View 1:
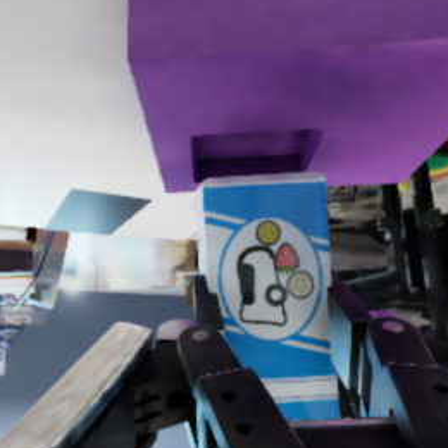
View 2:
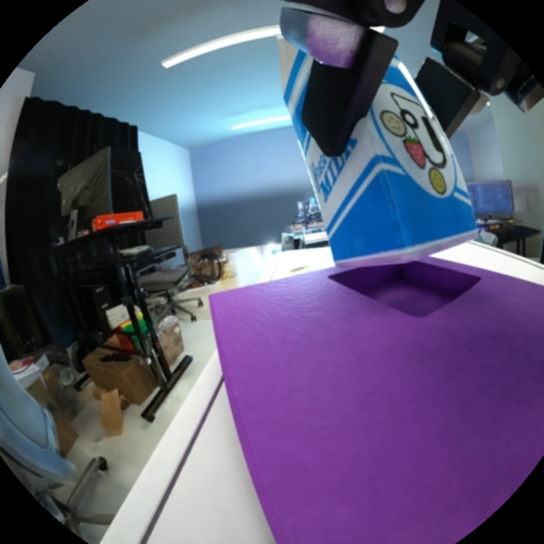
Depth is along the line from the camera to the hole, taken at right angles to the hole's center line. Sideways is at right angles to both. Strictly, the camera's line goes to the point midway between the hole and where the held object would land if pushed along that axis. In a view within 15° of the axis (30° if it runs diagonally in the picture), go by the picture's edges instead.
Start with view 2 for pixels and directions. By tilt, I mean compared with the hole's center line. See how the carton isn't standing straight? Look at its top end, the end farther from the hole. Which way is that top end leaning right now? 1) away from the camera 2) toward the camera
1
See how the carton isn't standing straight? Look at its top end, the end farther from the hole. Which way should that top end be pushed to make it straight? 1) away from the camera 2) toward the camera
2
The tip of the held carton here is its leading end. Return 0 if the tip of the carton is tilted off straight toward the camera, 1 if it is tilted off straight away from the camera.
0
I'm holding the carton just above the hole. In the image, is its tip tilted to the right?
Yes
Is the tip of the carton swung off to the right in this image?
Yes.
